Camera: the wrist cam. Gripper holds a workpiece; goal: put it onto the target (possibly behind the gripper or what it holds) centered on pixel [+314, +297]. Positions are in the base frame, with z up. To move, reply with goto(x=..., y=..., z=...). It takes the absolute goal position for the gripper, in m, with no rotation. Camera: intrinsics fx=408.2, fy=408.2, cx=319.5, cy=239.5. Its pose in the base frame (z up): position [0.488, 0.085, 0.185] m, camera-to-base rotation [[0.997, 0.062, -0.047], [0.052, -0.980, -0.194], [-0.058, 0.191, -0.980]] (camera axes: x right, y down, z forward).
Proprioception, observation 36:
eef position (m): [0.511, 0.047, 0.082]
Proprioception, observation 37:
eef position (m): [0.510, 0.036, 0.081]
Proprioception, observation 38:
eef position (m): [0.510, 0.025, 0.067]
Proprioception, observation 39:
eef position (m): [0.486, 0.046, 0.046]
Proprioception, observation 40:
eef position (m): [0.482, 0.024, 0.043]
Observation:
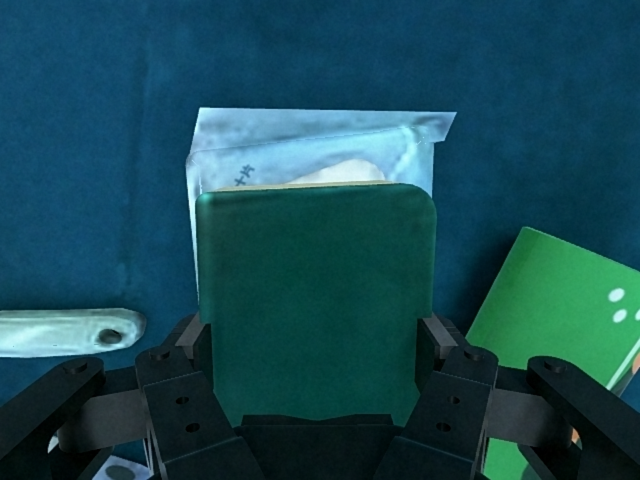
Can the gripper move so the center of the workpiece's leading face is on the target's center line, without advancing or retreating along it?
goto(x=0.482, y=0.024, z=0.043)
